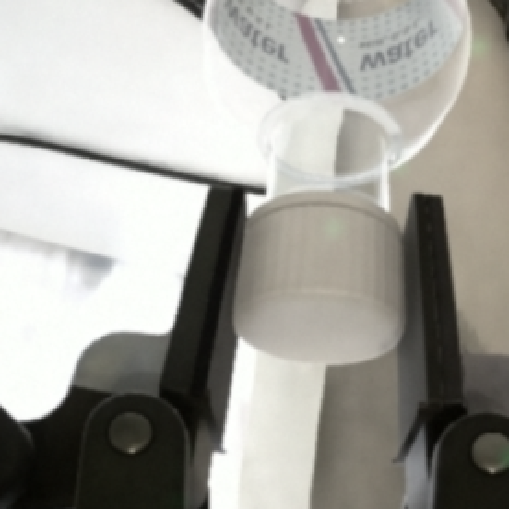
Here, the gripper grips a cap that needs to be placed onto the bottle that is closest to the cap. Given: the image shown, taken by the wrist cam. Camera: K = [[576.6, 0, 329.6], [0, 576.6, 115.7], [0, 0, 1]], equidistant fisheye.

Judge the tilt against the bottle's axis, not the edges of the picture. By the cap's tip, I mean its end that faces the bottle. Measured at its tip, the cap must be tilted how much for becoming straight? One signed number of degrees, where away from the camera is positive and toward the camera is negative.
-6°
